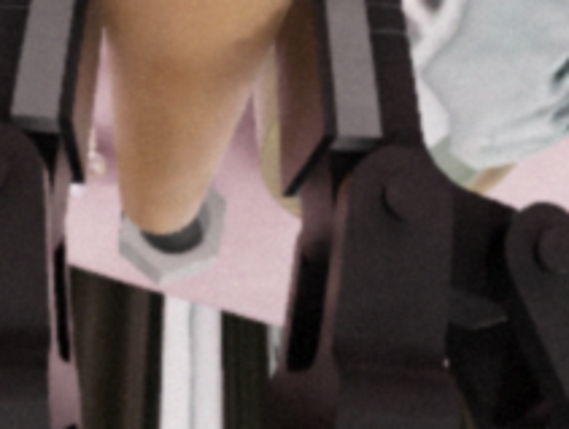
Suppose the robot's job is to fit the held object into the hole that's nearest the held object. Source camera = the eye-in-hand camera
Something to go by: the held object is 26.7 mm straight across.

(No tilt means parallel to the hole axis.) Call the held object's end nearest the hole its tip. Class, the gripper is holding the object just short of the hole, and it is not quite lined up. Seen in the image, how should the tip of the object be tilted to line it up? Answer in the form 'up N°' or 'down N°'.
down 3°
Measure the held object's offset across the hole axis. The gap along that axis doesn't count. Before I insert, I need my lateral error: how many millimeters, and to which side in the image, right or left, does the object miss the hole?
6.8 mm, left
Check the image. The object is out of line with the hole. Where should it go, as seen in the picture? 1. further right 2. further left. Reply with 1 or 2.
1
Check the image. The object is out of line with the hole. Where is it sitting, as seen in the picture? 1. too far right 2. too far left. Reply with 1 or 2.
2
